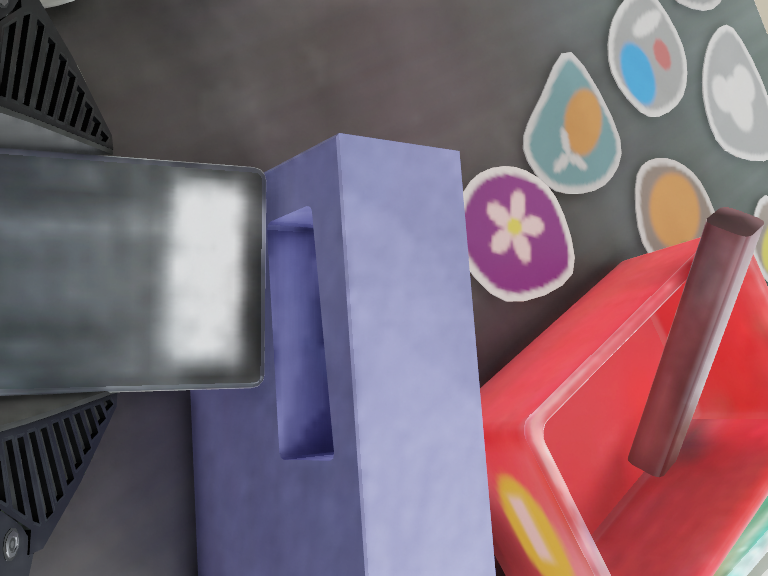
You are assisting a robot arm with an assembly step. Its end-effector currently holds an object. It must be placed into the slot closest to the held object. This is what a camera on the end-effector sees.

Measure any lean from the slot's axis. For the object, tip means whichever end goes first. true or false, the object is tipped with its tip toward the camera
true
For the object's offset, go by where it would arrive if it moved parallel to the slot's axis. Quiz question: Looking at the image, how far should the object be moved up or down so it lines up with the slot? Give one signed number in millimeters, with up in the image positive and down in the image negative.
-13.8 mm
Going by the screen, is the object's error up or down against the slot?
The error is up on the screen.
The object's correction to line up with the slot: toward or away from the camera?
Toward
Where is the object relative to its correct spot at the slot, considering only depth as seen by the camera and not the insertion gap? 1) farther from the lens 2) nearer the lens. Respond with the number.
1
